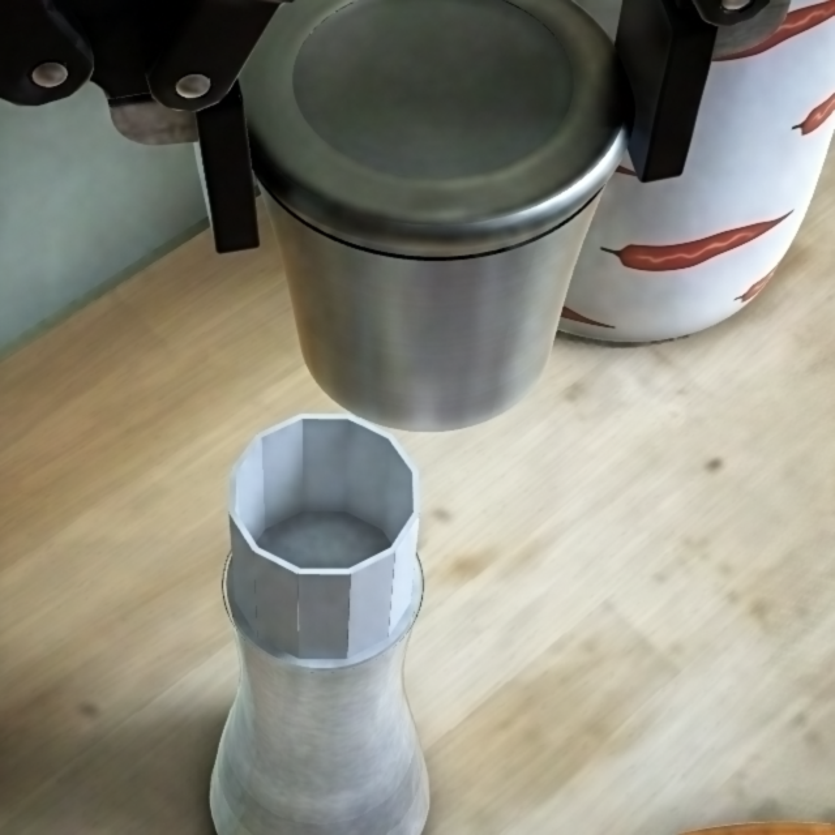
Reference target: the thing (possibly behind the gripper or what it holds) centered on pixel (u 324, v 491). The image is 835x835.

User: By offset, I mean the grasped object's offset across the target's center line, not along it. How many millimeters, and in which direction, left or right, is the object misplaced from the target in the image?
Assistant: 18.8 mm, right

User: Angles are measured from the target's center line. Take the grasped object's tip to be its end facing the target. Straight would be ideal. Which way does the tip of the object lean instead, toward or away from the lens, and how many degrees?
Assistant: Toward the lens, 2°

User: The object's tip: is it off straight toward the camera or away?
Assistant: Toward, by 2°.

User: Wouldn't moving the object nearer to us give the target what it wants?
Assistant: No

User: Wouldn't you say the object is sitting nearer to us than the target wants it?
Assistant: Yes

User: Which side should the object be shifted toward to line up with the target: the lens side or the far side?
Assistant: the far side

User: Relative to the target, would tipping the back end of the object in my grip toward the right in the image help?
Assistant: Yes

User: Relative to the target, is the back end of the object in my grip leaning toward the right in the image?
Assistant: No
